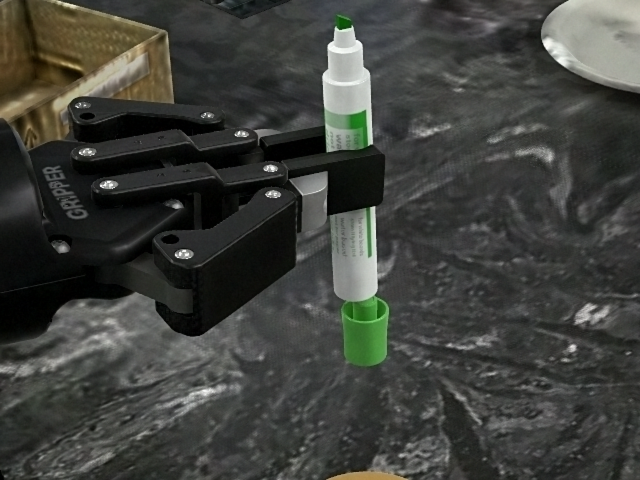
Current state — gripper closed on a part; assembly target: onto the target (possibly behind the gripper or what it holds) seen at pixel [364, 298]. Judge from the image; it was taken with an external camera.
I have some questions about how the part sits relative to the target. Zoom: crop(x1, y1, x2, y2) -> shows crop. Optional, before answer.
crop(300, 220, 440, 360)
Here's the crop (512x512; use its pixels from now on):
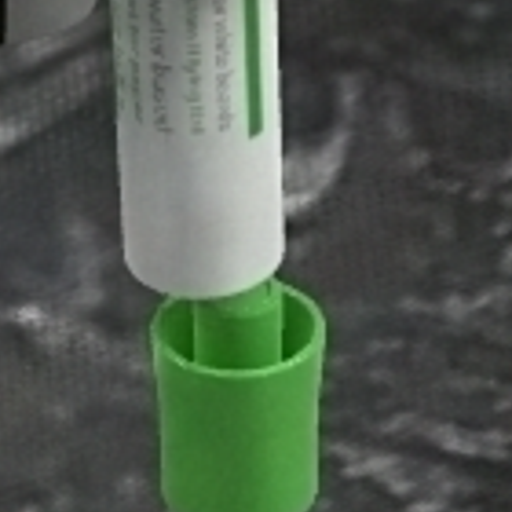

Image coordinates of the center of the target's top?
(237, 288)

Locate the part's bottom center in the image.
(204, 256)

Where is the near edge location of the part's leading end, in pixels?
(205, 302)

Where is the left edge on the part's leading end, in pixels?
(124, 259)

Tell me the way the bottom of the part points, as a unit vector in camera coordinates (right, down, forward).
[0.05, 0.84, 0.54]

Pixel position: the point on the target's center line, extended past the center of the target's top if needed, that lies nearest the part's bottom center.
(236, 240)

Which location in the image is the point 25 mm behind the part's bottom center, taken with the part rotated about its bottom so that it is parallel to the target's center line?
(199, 58)

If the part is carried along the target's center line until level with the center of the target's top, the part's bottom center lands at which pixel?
(205, 304)

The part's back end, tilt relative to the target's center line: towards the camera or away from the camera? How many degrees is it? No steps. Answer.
0°

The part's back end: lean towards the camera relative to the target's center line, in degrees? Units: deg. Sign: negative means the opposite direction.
0

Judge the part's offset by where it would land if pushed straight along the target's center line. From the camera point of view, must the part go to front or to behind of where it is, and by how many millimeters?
To behind, 2.8 mm

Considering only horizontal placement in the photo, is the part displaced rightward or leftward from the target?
It's displaced leftward.

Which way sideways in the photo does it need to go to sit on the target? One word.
right

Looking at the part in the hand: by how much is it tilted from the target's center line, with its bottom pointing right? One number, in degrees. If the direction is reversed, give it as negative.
1
